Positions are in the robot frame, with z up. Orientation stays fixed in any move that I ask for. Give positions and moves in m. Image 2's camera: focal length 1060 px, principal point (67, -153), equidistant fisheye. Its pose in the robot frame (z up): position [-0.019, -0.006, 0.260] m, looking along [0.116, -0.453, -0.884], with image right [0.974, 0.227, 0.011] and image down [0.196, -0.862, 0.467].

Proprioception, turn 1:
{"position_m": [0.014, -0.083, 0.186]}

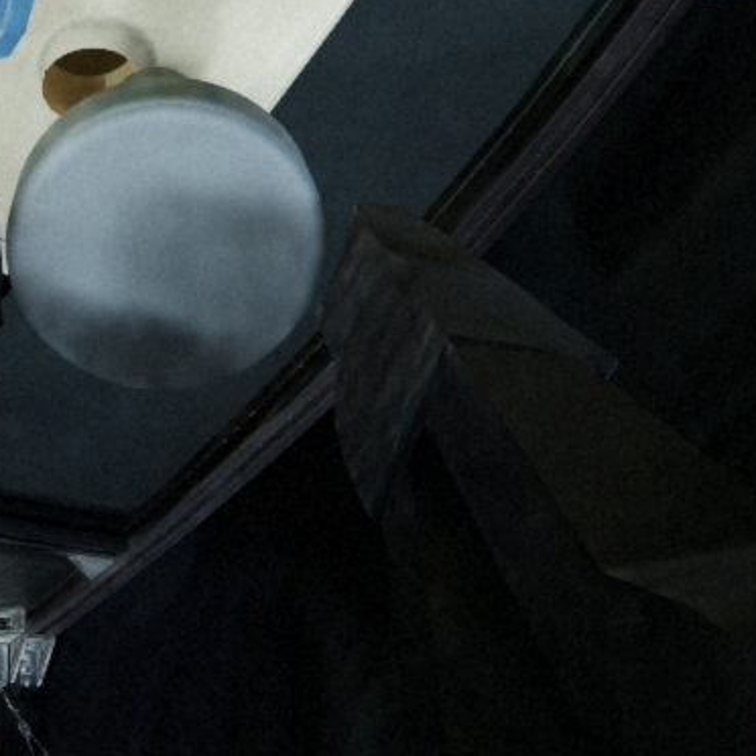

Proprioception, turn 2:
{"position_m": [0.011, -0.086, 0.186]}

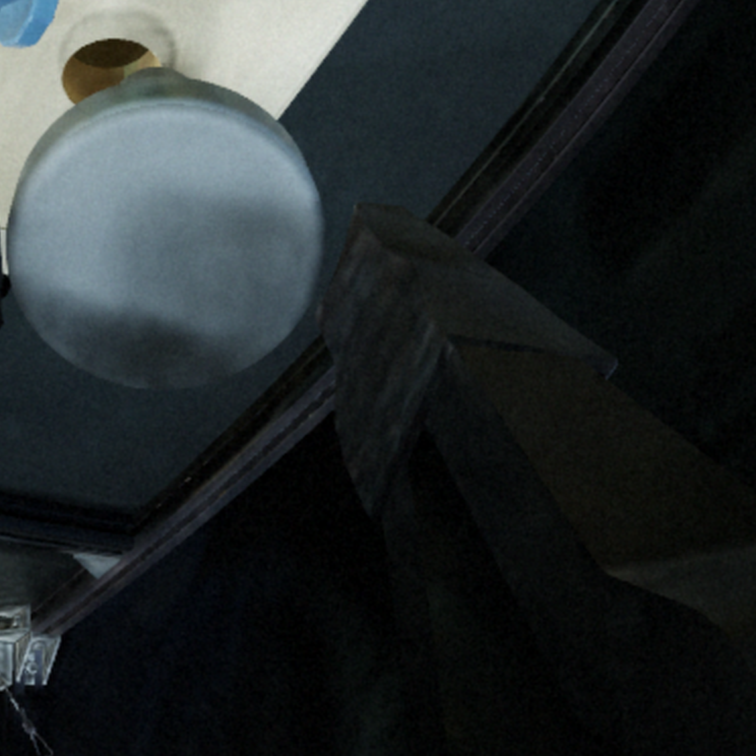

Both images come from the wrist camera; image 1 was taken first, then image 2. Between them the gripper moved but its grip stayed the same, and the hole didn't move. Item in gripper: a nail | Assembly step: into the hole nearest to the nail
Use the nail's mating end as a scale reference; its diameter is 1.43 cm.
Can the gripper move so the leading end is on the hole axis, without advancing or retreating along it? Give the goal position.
[0.005, -0.087, 0.186]
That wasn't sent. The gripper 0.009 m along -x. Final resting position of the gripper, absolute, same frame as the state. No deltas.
[0.002, -0.086, 0.186]
